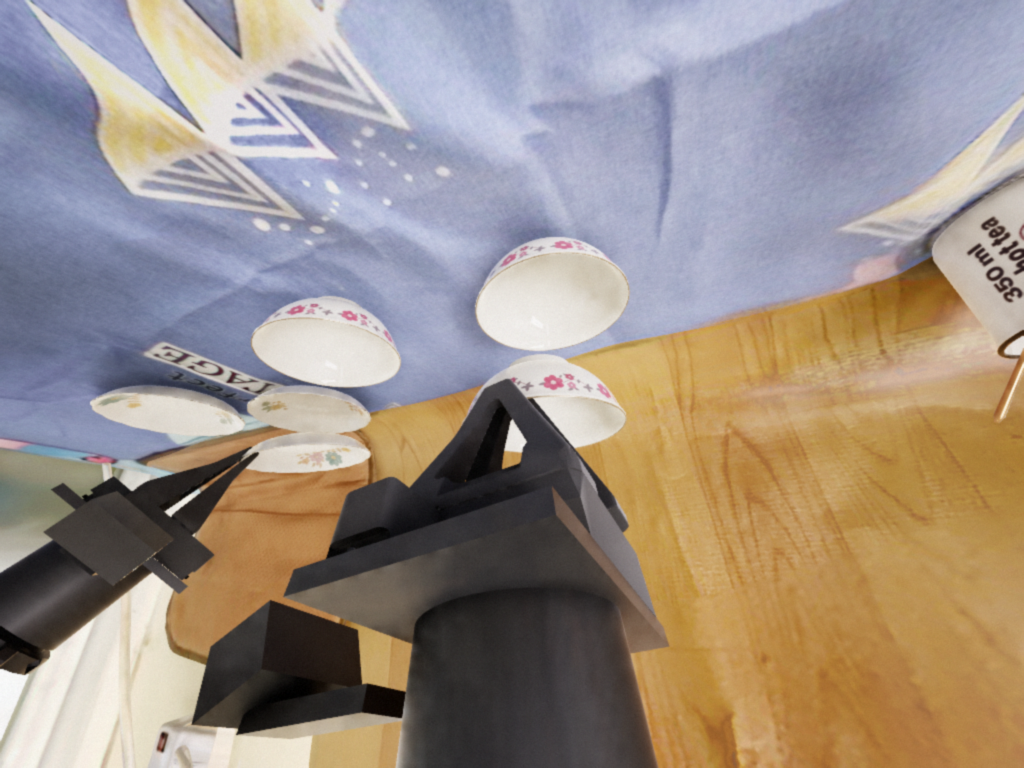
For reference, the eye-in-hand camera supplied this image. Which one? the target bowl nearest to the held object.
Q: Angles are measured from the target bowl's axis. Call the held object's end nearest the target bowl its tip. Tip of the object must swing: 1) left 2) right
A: 1

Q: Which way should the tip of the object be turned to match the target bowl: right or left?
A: Left

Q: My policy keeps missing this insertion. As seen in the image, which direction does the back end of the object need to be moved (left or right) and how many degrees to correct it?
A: Right, 1.9 degrees

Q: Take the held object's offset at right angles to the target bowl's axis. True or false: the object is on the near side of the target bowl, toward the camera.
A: False

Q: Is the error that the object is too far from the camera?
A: Yes

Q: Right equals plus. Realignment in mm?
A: 12.5 mm

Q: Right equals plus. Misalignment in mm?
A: -12.5 mm
